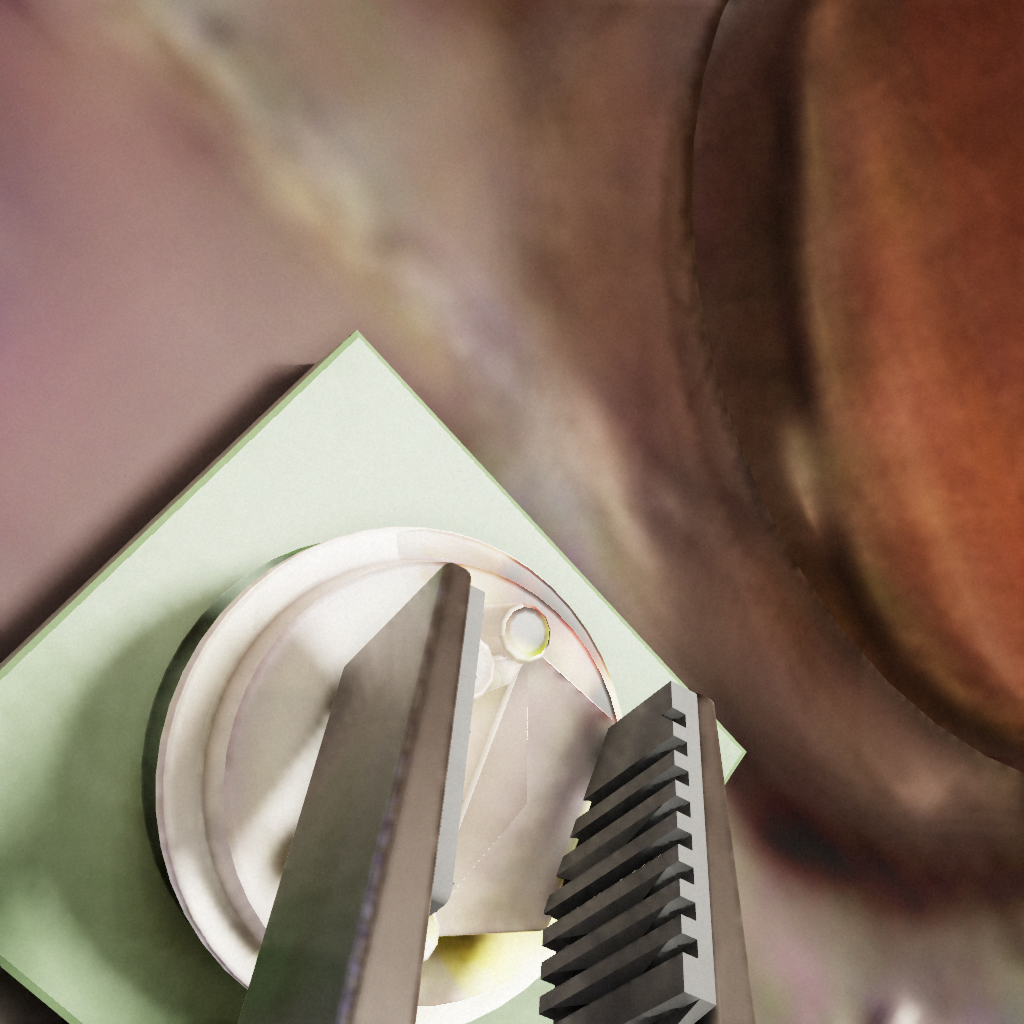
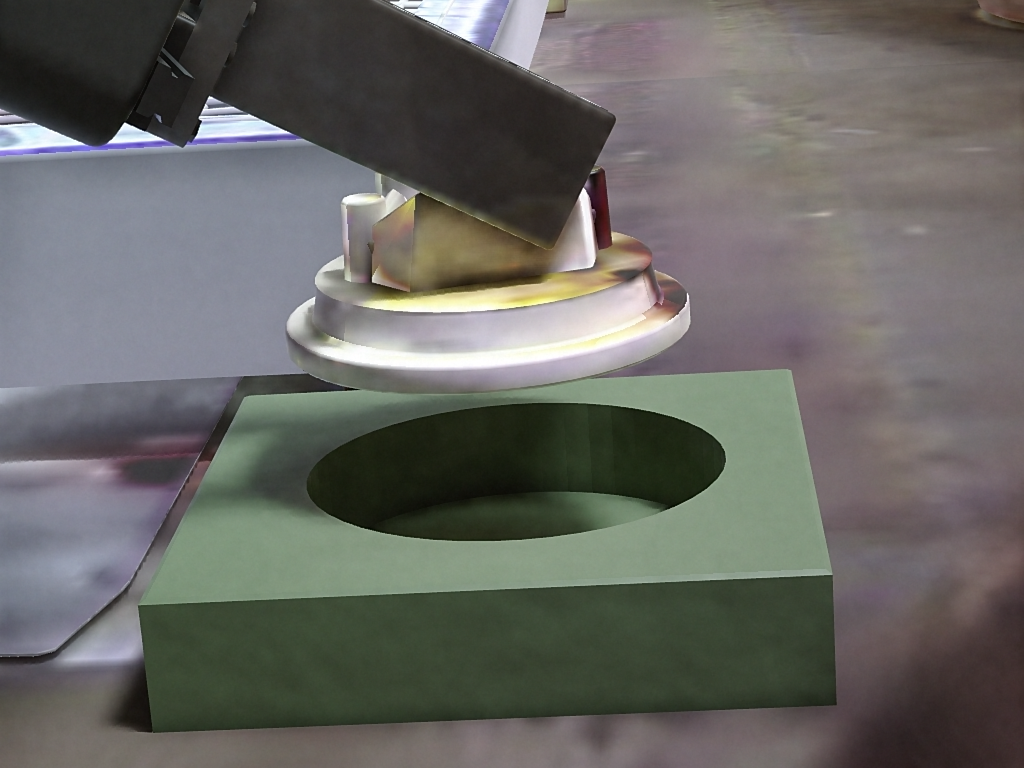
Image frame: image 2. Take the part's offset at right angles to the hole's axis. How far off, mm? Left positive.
2.9 mm
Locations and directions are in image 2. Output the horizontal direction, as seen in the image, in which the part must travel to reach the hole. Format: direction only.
right
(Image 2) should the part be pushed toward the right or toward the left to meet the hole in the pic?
toward the right
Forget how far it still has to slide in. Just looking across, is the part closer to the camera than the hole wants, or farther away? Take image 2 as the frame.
farther away
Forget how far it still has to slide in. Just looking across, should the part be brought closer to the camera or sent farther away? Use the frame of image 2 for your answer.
closer
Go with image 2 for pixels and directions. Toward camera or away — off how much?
3.0 mm away from the camera.
